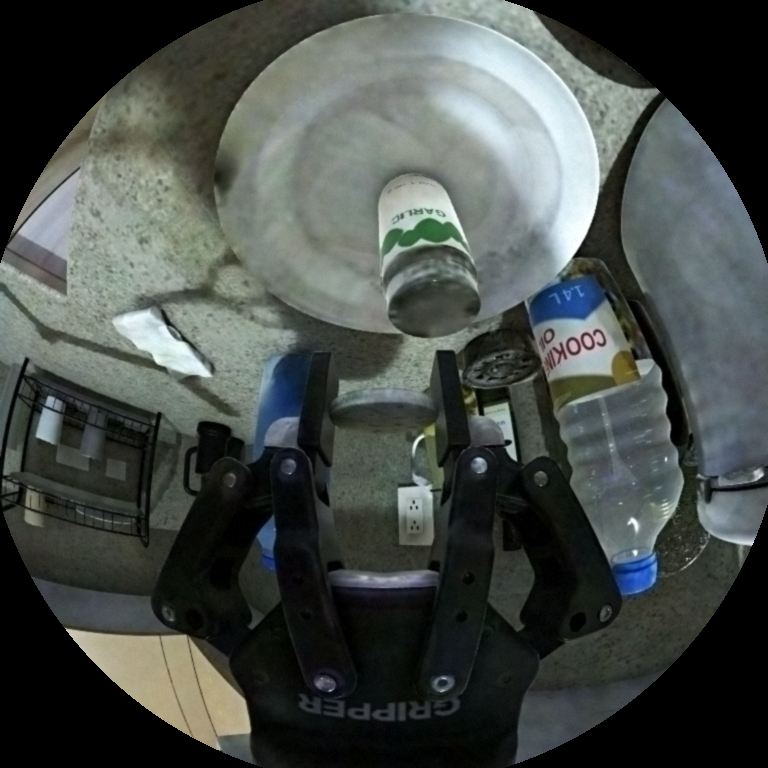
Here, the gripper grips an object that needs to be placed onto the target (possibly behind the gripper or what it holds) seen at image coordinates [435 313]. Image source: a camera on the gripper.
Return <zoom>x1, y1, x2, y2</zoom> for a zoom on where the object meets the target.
<zoom>170, 160, 510, 500</zoom>
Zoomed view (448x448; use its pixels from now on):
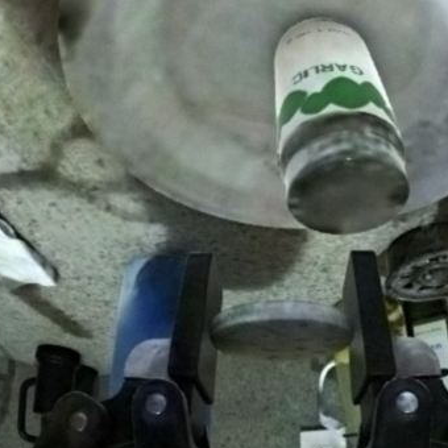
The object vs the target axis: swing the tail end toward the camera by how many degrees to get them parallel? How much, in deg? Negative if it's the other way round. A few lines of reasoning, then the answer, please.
If it were straight, the object would be seen about 71° from end-on
It's seen about 71° from end-on
Its tail end leans 71 - 71 = 0°
=> 0
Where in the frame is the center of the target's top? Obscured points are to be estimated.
[349, 202]
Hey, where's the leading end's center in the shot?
[281, 327]
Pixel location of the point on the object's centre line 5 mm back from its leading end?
[281, 344]
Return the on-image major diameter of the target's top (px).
124 px
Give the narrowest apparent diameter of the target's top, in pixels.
76 px
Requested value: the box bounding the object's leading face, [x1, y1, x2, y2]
[209, 298, 353, 347]
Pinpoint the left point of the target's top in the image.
[287, 207]
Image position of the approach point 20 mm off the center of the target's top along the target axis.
[357, 254]
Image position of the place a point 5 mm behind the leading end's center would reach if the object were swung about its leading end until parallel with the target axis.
[282, 344]
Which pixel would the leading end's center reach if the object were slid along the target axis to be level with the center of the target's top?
[278, 203]
